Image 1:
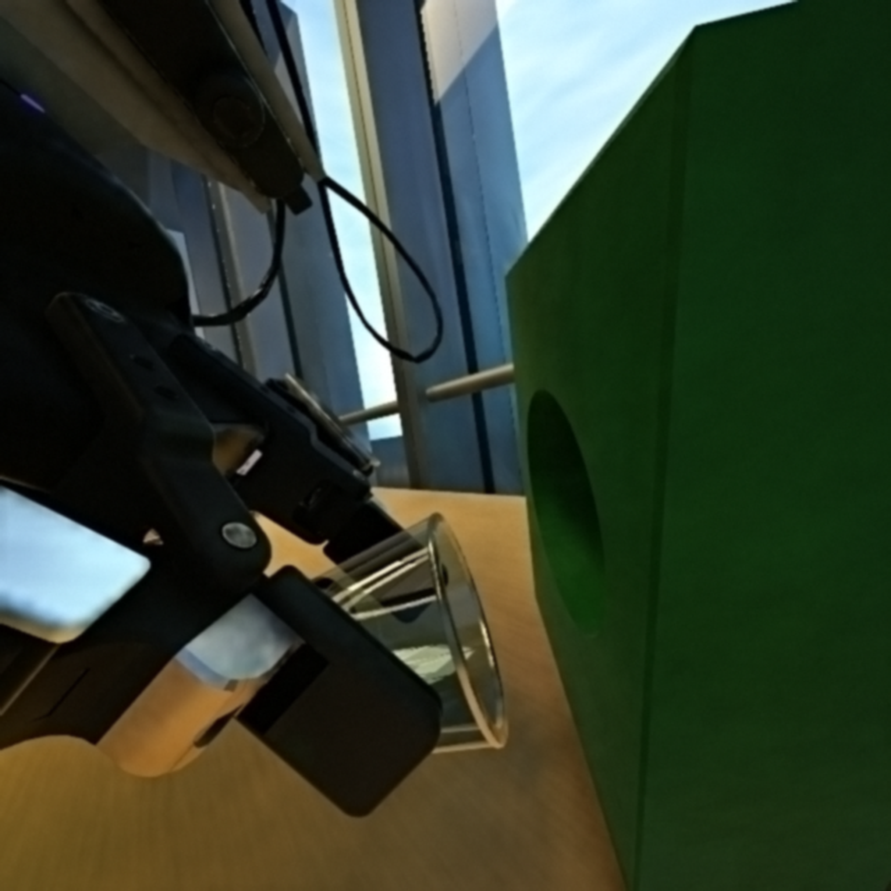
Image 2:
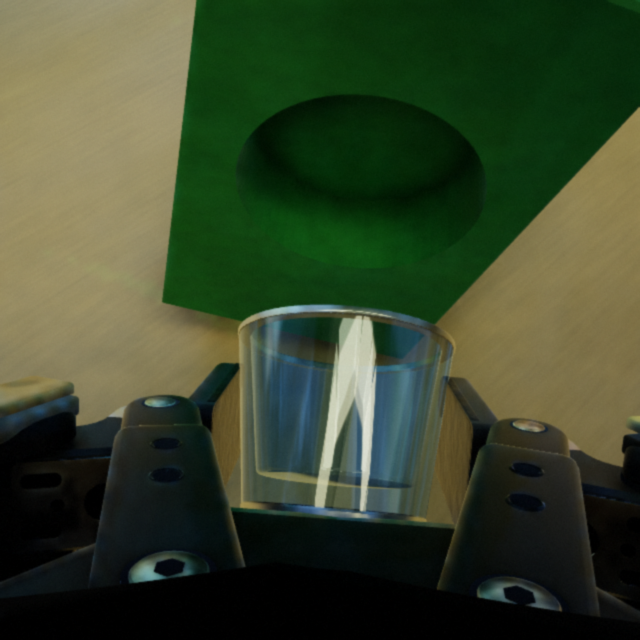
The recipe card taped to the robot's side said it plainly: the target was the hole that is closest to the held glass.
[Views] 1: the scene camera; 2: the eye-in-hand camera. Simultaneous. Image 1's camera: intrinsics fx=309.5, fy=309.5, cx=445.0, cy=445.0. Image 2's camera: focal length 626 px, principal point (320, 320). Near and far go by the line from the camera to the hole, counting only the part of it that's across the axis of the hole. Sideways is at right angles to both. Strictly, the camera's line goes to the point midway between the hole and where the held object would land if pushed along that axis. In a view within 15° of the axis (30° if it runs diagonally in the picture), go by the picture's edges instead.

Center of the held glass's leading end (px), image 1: (470, 608)
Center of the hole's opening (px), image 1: (553, 503)
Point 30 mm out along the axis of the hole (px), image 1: (428, 519)
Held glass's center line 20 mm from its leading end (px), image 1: (394, 634)
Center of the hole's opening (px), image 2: (358, 196)
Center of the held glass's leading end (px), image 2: (345, 340)
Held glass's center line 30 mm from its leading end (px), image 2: (335, 474)
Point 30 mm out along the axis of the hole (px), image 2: (345, 314)
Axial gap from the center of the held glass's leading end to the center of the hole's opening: 23 mm
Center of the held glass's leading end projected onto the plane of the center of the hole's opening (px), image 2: (354, 259)
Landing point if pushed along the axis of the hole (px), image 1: (567, 598)
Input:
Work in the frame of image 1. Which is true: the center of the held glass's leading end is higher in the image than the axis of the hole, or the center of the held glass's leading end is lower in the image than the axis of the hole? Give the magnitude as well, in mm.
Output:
Lower, 21 mm
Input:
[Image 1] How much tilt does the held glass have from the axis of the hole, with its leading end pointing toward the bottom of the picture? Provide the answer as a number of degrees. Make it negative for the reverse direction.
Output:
-12
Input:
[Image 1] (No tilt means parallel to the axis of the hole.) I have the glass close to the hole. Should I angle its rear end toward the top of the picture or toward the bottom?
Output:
Top
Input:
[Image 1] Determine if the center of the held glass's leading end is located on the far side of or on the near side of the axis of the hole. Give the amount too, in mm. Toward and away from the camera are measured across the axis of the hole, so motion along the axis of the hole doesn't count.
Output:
Far side, 9 mm
